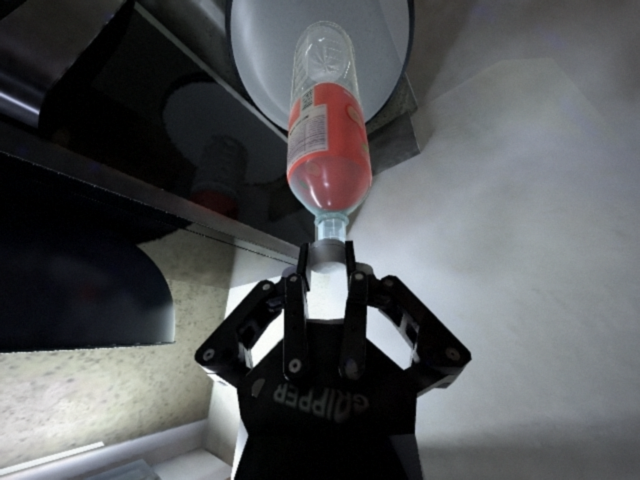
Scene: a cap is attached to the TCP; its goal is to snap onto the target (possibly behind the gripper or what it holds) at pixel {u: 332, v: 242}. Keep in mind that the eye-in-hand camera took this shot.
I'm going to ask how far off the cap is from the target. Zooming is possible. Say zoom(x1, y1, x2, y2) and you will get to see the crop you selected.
zoom(270, 200, 370, 300)
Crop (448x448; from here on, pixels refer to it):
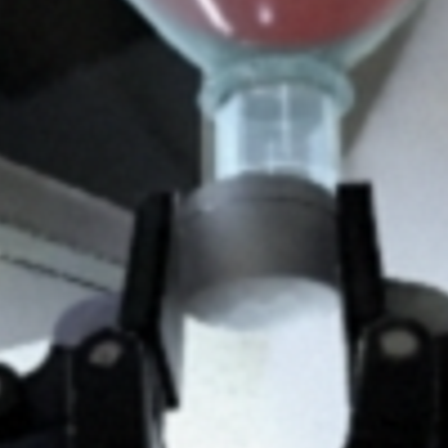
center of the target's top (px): [279, 188]
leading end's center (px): [259, 210]
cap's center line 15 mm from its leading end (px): [262, 281]
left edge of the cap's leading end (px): [180, 213]
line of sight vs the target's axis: 66.2 degrees
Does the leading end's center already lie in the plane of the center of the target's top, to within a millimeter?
no
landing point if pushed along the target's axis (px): [258, 183]
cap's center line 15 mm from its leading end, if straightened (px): [261, 283]
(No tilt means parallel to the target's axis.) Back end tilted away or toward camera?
toward
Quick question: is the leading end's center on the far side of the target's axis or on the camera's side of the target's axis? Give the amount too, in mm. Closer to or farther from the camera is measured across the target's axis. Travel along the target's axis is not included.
Hard to tell from this view: probably between 10.0 mm to the camera's side and 0.0 mm. A closer look or another angle would help.
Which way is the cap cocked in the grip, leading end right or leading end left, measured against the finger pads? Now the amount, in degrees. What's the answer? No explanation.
0.7 degrees left
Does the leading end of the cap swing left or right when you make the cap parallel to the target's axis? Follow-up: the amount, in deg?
1.0 degrees right
